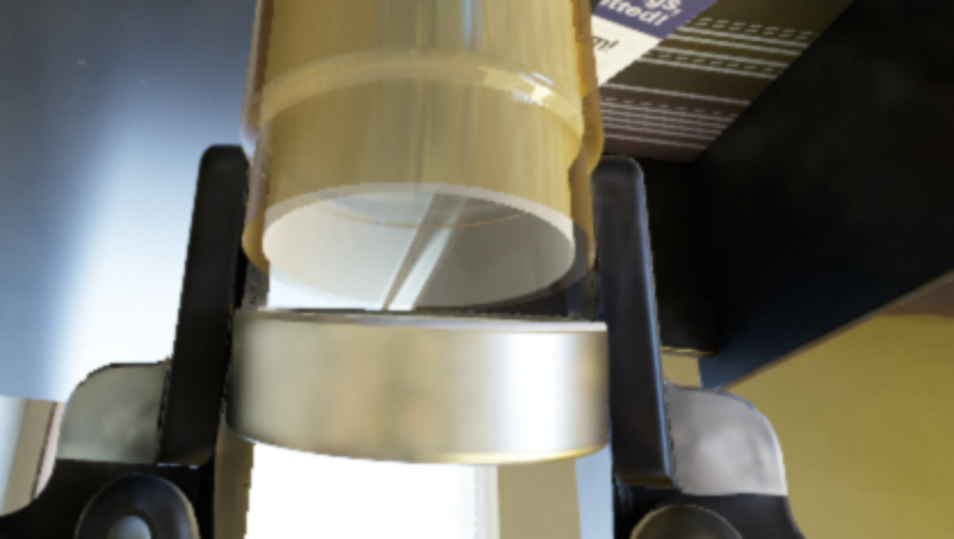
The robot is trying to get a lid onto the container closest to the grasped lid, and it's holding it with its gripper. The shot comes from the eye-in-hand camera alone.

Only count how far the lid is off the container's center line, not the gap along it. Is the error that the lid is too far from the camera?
Yes
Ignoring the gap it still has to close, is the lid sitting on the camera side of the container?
No
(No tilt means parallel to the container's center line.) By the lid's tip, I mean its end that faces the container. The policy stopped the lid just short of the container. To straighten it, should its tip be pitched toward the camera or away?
Its tip should be pitched away from the camera.
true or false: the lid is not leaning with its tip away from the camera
true
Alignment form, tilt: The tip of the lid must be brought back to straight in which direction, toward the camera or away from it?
The tip must be brought back 19° away from the camera.
